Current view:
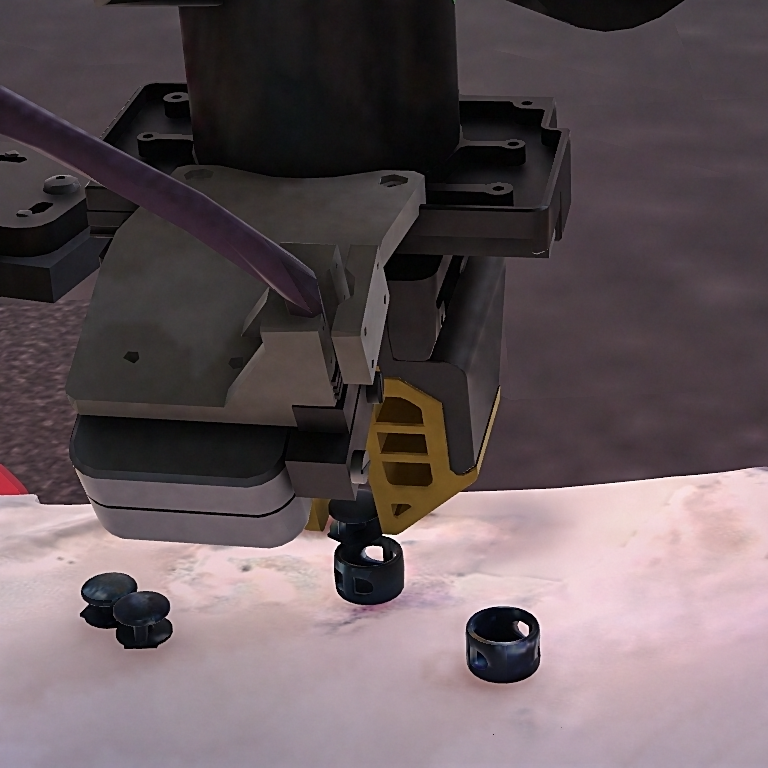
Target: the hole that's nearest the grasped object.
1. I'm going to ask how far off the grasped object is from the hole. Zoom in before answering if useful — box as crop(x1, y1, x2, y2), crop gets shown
crop(300, 500, 420, 620)
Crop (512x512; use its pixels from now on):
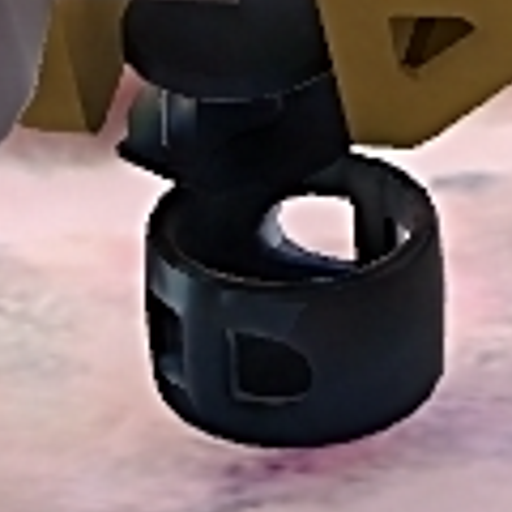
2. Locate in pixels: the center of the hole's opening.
[291, 217]
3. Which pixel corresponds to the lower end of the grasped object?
[245, 128]
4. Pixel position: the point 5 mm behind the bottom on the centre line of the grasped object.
[239, 53]
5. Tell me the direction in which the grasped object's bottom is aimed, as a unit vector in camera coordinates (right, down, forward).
[0.06, 0.86, 0.50]
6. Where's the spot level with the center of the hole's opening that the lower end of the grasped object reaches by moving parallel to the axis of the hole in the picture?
[246, 151]
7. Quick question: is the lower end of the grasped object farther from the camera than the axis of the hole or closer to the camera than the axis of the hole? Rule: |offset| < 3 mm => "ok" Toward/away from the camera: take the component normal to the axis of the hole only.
Farther
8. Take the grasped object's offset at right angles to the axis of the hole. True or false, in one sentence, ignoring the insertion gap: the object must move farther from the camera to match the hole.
False, it must not move farther from the camera.
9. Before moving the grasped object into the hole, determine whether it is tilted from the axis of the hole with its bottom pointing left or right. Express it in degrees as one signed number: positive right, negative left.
1
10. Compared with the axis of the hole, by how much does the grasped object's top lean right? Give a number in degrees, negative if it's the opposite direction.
-1
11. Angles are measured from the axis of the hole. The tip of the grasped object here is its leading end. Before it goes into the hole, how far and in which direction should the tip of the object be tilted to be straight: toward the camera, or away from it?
4° toward the camera
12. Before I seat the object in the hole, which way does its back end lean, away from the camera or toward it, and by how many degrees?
Toward the camera, by 4 degrees.
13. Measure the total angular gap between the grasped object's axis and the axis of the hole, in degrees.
4°
